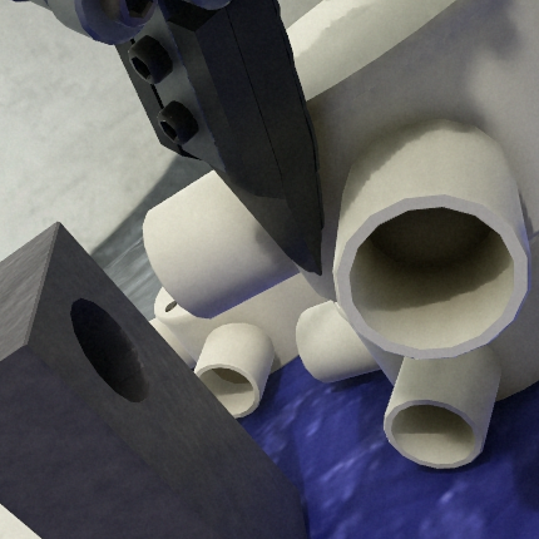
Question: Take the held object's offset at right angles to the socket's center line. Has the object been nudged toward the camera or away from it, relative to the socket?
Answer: Toward it
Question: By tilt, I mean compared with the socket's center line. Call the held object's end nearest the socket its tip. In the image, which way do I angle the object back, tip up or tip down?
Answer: Tip down
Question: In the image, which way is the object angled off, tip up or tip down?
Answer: Tip up
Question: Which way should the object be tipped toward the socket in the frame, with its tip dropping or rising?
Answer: dropping
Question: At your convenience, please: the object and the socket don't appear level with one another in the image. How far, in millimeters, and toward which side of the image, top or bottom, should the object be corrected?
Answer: Toward the bottom, 6.7 mm
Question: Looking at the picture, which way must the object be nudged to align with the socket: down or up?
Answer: Down
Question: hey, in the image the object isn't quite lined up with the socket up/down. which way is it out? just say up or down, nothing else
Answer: up
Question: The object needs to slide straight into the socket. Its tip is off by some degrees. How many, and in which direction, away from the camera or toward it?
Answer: 11 degrees, away from the camera.
